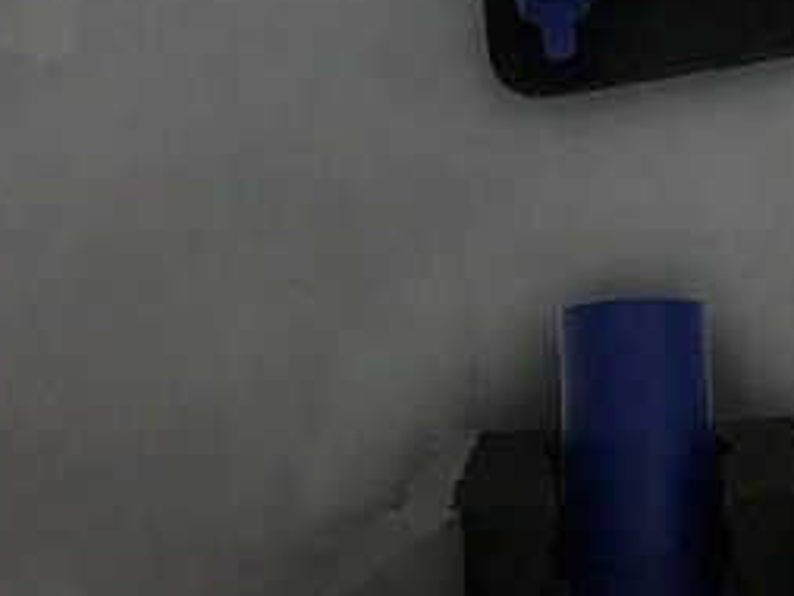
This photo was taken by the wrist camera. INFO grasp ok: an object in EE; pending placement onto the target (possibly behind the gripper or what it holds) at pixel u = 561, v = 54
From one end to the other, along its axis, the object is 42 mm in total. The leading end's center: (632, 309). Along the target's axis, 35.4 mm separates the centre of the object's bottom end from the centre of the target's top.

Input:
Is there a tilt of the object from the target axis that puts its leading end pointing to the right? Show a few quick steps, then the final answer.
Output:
Leading end at (632, 309)
20 mm back along its center line: (640, 487)
If it were straight, that would be at (662, 485)
The difference has a component of 21.7 px to the left
At about 8.51 px/mm, that's 21.7 / 8.51 = 2.5 mm
Its back end leans asin(2.5 / 20) = 7° that way, so its leading end points to the right
Answer: Yes

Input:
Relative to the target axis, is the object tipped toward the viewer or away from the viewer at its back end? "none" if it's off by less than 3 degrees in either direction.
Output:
none

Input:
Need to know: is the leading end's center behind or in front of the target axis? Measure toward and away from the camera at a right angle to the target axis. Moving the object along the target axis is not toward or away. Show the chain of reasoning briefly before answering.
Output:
Leading end at (632, 309), target at (561, 54)
Gap along the axis ≈ 35.4 mm
Pushed straight on, it lands at (591, 73)
Its miss has a component of 23.9 px away from the viewer
Scale that way ≈ 3.2 px/mm
Offset = 23.9 / 3.2 = 7.5 mm
Answer: Behind
